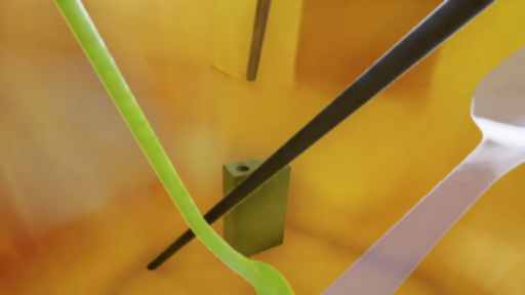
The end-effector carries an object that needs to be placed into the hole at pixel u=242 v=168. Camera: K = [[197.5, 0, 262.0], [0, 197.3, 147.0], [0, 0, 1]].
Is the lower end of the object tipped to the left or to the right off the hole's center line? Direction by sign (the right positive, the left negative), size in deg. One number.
-8
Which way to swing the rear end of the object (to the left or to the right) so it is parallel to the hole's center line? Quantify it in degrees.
8° left
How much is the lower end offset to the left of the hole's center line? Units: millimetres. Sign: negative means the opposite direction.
-1.8
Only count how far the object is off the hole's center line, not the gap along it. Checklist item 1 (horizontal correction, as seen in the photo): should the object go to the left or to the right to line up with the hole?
Left
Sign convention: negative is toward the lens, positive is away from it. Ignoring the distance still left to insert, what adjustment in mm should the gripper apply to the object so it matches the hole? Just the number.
6.1
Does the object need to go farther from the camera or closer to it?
Farther from the camera, by 6.1 mm.
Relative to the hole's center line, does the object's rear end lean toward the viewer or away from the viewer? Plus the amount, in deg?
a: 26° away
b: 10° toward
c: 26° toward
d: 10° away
b
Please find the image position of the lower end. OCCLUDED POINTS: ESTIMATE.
(250, 82)
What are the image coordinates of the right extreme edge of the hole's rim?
(249, 168)
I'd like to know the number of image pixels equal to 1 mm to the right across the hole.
2.5
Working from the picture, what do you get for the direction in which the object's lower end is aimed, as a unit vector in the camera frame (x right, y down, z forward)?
[-0.21, 0.87, 0.45]
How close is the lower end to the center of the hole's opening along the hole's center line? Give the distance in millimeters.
32.8 mm
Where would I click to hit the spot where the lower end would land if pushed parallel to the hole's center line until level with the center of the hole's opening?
(246, 175)
